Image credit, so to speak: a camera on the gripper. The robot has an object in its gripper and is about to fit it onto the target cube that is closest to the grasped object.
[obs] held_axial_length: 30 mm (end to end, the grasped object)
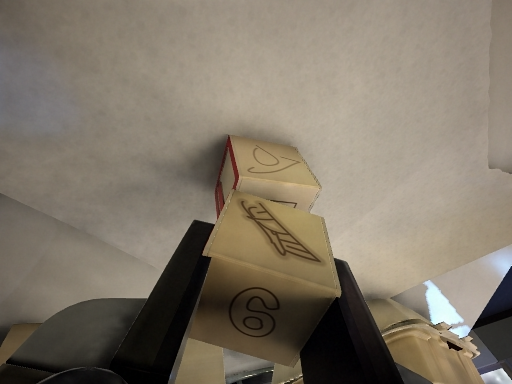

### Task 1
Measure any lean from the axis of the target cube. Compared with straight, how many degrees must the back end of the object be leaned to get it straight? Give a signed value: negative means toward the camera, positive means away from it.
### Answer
+17°
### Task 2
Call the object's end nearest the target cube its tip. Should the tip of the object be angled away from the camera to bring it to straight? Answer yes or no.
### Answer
no
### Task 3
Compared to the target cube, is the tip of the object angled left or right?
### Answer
Right.
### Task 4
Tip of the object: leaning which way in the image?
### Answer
Right
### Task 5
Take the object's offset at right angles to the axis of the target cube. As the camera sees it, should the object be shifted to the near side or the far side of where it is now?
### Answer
the near side
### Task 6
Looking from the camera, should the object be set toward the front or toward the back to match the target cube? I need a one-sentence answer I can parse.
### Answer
It should be set toward the front.
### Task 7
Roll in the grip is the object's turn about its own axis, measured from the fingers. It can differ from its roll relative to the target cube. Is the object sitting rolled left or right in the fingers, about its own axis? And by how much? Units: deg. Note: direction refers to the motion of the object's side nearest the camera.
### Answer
1 degree left
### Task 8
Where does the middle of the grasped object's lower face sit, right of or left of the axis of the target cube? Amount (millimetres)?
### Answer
4.0 mm left
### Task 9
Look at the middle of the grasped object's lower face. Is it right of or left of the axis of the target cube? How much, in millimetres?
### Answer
4.0 mm left
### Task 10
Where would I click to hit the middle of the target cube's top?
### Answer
[269, 216]
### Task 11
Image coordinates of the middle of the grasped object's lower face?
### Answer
[263, 238]
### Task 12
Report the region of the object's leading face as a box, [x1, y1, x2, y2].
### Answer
[212, 187, 323, 281]
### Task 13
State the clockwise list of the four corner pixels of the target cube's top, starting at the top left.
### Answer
[238, 176], [323, 188], [291, 245], [219, 242]
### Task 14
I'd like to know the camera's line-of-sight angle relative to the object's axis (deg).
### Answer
37
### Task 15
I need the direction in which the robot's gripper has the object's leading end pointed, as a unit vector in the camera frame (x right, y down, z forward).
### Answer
[0.11, -0.45, 0.89]
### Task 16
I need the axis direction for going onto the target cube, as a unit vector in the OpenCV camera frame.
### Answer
[-0.19, -0.62, 0.76]
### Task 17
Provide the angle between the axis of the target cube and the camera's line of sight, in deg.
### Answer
47
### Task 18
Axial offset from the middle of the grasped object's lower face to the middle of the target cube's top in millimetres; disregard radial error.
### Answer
7.8 mm
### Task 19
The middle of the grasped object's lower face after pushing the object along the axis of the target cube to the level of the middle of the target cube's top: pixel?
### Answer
[259, 222]
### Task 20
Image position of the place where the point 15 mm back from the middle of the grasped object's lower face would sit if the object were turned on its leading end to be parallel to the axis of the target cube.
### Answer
[274, 278]
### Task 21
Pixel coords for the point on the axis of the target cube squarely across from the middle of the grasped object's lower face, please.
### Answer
[274, 232]
